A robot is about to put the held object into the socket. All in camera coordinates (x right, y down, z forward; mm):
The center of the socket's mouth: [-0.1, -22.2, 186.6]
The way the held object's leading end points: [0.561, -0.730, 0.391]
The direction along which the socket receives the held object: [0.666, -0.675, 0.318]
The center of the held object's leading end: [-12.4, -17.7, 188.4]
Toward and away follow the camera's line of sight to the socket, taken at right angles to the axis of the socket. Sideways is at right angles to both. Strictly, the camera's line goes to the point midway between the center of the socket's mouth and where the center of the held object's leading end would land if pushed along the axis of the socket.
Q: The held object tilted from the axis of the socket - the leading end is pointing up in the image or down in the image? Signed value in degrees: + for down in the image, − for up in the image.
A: -6.0
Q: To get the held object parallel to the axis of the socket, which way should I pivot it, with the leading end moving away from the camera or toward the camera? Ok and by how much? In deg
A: 5.3° toward
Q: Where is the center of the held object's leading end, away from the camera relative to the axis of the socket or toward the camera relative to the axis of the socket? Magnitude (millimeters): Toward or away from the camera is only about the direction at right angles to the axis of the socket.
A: 6.0 mm away
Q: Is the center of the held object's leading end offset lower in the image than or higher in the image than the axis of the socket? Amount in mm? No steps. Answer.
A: 5.1 mm higher
